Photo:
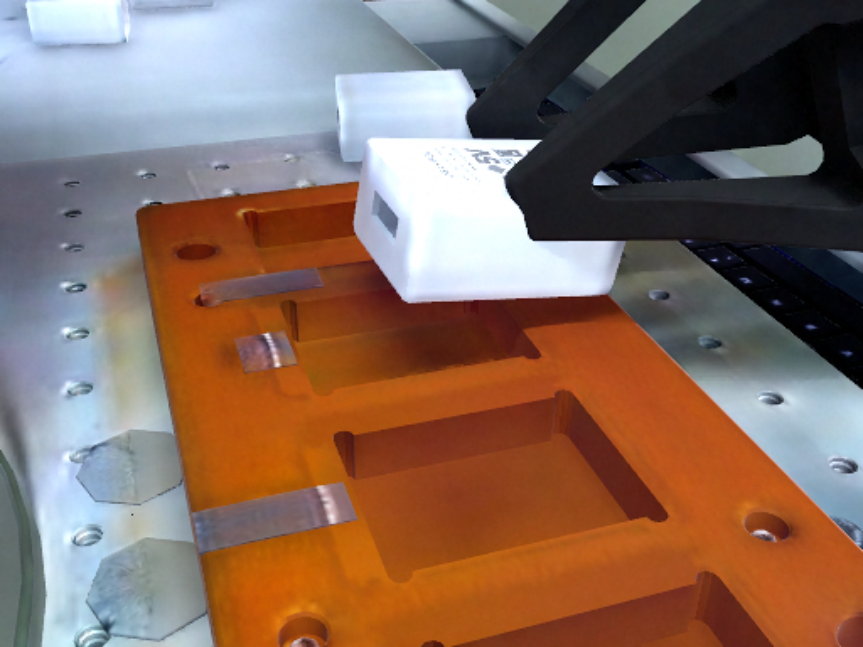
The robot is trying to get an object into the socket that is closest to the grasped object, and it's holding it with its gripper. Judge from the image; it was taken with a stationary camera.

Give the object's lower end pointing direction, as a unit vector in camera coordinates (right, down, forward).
[-0.18, 0.86, 0.49]
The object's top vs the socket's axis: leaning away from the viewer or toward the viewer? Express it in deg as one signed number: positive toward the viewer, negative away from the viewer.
-1
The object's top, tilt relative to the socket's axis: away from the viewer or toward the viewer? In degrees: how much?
Away, 1°
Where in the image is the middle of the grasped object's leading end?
(476, 264)
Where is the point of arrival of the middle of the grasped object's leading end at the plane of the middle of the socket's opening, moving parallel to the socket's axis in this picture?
(474, 311)
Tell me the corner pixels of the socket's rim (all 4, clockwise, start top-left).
(276, 302), (477, 272), (545, 357), (314, 398)
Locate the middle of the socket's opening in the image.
(405, 328)
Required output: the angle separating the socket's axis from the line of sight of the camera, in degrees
59°
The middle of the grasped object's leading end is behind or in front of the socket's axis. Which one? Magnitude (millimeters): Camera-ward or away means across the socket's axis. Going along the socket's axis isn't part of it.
Behind, 8.0 mm
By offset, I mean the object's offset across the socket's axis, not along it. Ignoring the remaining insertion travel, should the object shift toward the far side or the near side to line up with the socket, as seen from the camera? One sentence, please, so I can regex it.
It should shift toward the near side.
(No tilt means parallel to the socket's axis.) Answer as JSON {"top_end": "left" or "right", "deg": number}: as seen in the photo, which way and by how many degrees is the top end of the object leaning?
{"top_end": "right", "deg": 10}
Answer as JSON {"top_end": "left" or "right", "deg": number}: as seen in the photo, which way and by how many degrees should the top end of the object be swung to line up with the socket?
{"top_end": "left", "deg": 10}
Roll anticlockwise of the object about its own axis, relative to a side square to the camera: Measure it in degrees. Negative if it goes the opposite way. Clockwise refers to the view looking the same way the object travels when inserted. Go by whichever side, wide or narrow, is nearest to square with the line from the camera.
31
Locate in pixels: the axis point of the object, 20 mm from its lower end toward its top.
(496, 177)
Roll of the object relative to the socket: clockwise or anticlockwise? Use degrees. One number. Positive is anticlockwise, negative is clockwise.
4
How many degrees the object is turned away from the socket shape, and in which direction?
4° counterclockwise
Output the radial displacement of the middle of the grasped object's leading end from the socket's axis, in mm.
16.8 mm
